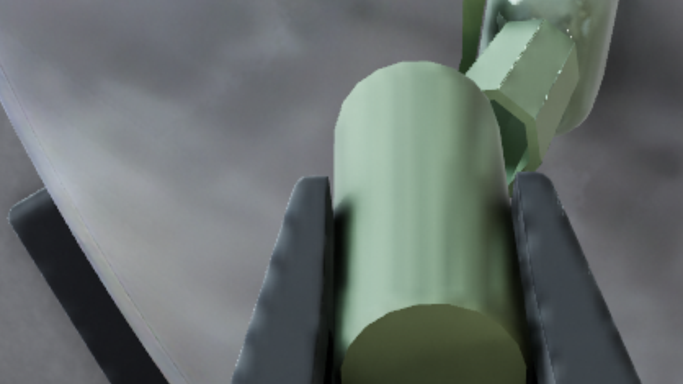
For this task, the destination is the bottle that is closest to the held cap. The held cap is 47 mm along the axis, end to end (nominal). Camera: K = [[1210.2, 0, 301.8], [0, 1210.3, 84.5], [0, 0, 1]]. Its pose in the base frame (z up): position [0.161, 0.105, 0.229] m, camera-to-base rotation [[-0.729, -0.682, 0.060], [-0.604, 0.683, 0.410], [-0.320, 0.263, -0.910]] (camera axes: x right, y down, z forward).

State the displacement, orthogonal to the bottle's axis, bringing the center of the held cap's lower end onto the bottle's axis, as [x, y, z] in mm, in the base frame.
[-7.6, -1.9, 0.0]
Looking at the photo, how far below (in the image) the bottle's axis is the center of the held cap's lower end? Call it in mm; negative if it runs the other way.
-3.4
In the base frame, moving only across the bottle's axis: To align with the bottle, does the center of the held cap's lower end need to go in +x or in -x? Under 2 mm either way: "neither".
-x
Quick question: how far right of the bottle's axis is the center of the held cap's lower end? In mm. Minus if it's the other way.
-7.1
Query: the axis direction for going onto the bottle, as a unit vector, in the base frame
[0.00, 0.00, -1.00]
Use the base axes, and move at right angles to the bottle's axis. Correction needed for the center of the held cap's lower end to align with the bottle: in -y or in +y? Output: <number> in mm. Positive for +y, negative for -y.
-1.9
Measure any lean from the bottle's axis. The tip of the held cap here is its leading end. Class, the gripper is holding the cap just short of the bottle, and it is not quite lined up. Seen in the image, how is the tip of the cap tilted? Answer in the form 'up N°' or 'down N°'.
up 10°
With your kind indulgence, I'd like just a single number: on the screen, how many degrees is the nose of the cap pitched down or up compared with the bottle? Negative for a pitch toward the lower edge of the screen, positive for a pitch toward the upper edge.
+10°
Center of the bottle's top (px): (481, 145)
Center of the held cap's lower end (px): (416, 133)
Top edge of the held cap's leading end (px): (418, 59)
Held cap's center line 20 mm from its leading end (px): (422, 219)
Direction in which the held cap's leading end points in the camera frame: [0.05, -0.45, 0.89]
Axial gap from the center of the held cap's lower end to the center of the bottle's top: 7.5 mm
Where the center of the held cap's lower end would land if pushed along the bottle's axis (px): (429, 116)
